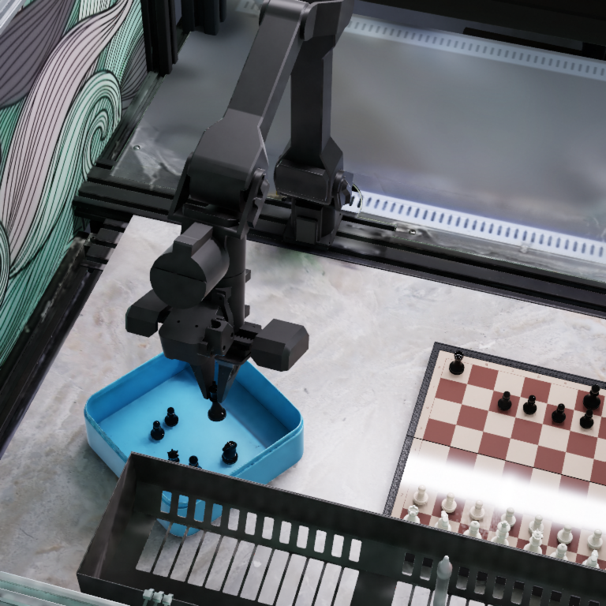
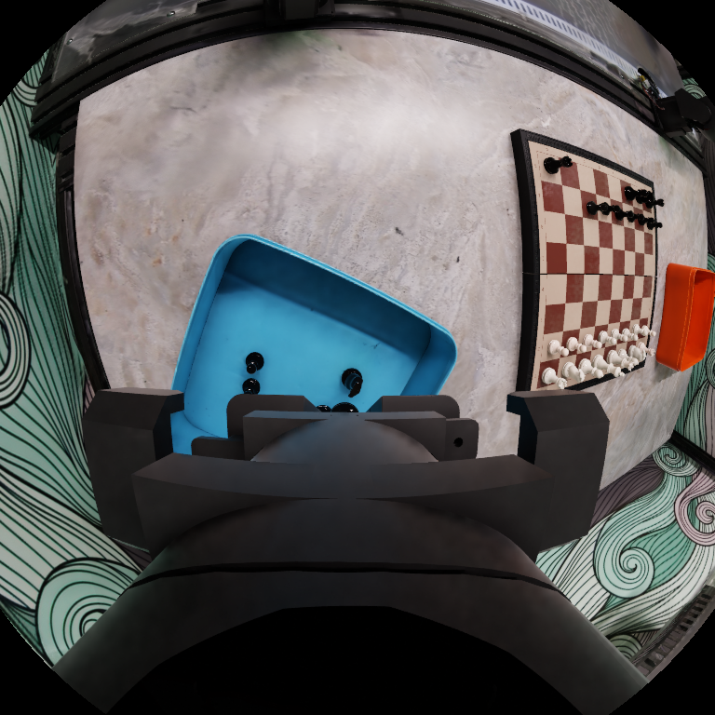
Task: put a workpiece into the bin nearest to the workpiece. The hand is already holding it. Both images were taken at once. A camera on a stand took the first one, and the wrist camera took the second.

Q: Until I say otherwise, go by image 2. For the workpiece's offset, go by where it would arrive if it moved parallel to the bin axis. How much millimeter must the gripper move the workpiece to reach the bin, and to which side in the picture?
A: 29.8 mm to the left
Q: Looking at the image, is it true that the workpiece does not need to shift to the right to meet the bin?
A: Yes
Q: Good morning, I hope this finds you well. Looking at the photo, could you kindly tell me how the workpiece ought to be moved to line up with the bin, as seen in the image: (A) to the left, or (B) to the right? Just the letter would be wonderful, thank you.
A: A
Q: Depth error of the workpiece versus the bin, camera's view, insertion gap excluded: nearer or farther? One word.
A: farther
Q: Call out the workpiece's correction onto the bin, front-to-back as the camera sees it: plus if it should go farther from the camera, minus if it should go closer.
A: -4.1 mm
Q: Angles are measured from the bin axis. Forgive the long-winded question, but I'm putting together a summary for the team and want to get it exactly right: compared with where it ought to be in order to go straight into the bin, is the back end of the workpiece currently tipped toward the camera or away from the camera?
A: Toward
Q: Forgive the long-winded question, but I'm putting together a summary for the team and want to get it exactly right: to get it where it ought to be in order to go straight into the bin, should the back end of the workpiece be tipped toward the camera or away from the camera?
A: Away
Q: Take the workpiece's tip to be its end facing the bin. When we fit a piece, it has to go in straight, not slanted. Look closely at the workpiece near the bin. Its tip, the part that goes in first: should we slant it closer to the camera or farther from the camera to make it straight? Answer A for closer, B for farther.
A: A
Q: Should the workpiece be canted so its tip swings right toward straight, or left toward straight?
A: Left
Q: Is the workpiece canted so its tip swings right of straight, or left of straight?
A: Right
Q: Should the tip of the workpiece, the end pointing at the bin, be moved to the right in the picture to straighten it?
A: No
